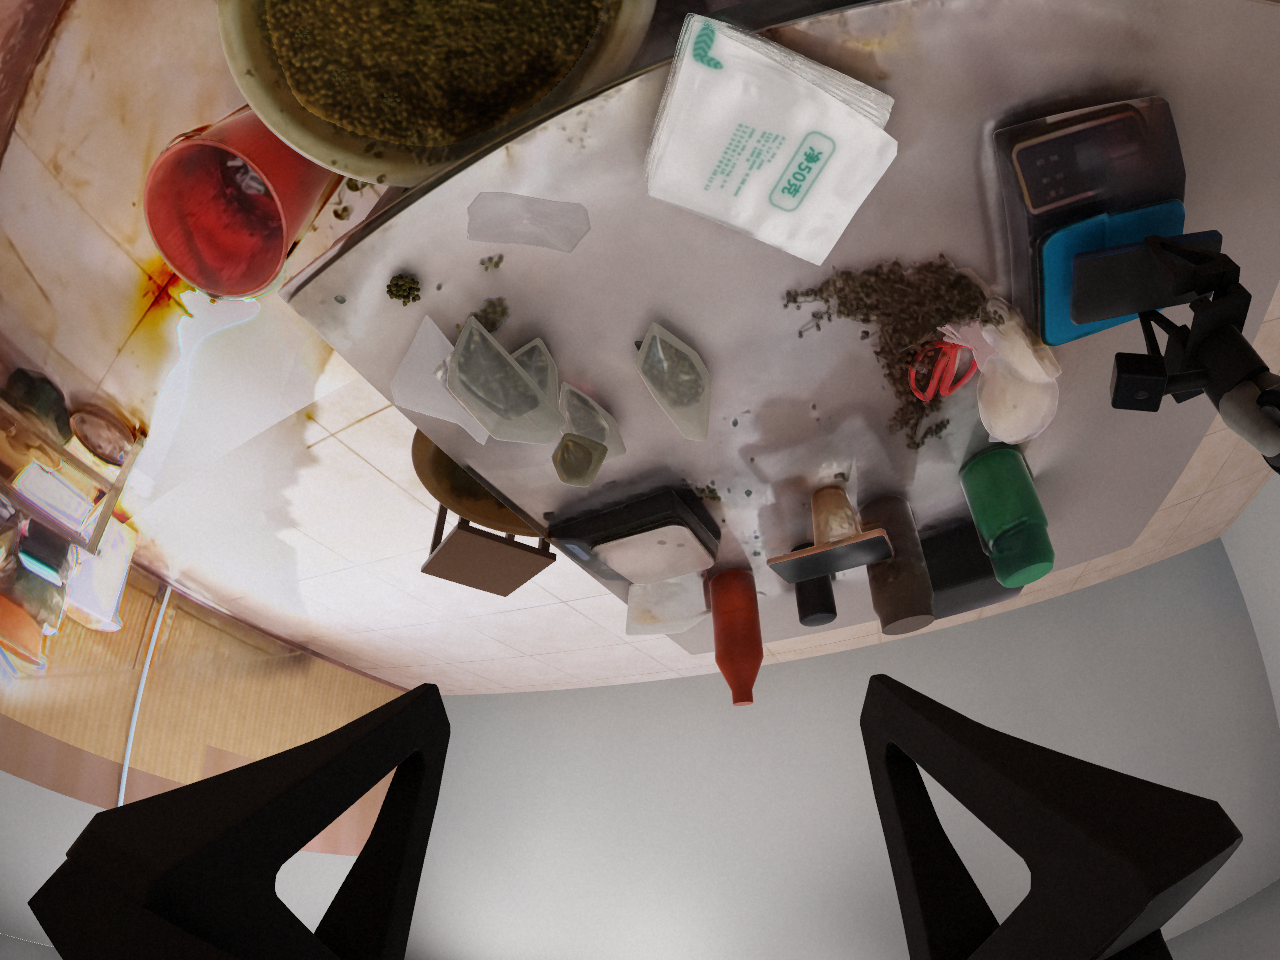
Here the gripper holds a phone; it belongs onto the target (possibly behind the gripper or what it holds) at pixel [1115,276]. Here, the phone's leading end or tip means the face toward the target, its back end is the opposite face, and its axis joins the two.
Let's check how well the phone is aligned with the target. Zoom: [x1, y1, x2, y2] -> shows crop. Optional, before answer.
[900, 70, 1280, 450]
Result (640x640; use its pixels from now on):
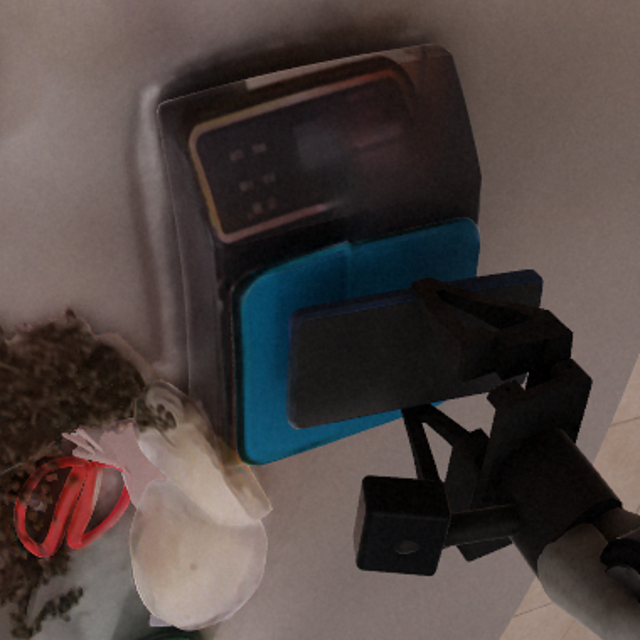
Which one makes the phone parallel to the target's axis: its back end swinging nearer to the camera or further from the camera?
further
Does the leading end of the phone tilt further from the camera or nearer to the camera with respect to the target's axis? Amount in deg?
7° further
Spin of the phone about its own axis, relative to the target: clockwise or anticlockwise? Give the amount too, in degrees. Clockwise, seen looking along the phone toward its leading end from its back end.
0°
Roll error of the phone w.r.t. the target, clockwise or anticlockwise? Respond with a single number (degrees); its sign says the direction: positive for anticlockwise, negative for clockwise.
0
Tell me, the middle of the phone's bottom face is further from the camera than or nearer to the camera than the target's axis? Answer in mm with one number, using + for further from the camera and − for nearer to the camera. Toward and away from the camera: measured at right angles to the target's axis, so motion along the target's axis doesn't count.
-9.3
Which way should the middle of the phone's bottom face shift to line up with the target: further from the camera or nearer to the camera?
further
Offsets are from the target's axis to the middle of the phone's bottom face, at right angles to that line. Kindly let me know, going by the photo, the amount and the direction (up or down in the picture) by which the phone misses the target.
Up, 25.9 mm
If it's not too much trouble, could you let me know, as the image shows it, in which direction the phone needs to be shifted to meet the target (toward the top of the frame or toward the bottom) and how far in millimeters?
Toward the bottom of the frame, 25.9 mm
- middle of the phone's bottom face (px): [415, 343]
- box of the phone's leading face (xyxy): [284, 266, 536, 422]
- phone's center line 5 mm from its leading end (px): [419, 349]
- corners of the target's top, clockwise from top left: [236, 285], [485, 212], [455, 401], [236, 476]
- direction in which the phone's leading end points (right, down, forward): [0.13, -0.83, 0.55]
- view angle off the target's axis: 54°
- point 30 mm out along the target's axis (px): [392, 383]
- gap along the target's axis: 29.2 mm
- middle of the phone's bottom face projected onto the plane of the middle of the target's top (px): [385, 310]
